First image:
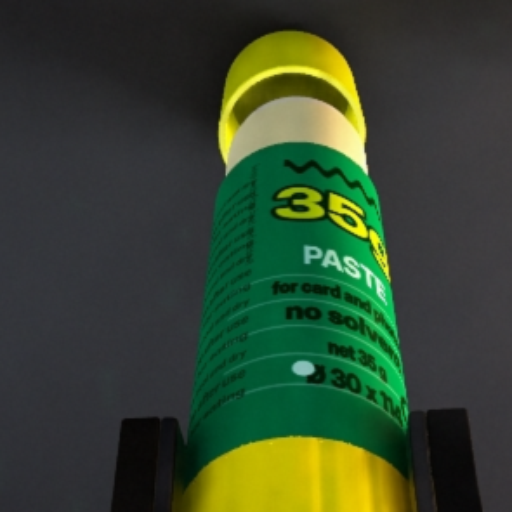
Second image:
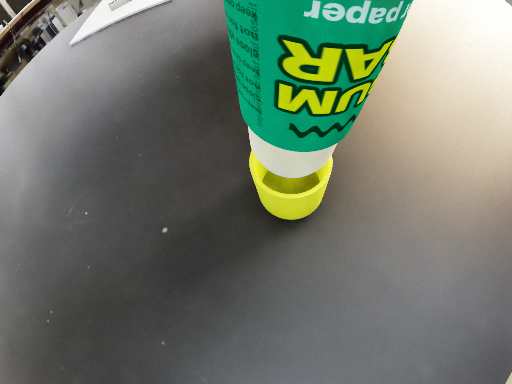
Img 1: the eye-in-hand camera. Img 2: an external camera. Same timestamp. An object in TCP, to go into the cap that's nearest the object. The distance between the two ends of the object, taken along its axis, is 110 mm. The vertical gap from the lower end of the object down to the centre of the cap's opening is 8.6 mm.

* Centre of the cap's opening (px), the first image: (291, 136)
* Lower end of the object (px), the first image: (296, 150)
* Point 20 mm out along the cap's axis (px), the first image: (294, 174)
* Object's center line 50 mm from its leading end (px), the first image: (297, 303)
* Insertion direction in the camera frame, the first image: [0.02, -0.41, 0.91]
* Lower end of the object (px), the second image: (291, 144)
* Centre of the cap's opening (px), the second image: (290, 158)
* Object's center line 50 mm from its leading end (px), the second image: (312, 10)
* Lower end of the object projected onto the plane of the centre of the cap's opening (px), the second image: (291, 157)
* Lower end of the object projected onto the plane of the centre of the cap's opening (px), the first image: (295, 135)

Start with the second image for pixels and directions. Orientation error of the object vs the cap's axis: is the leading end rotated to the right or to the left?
Left

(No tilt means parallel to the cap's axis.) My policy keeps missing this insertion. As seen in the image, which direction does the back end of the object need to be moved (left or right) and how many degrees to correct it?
Left, 5.3 degrees

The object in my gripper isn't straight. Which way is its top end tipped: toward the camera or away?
Toward the camera.

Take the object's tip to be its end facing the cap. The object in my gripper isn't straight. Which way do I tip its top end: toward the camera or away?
Away from the camera.

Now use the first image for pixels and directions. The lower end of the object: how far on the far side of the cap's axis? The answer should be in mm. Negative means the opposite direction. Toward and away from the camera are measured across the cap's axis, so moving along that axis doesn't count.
0
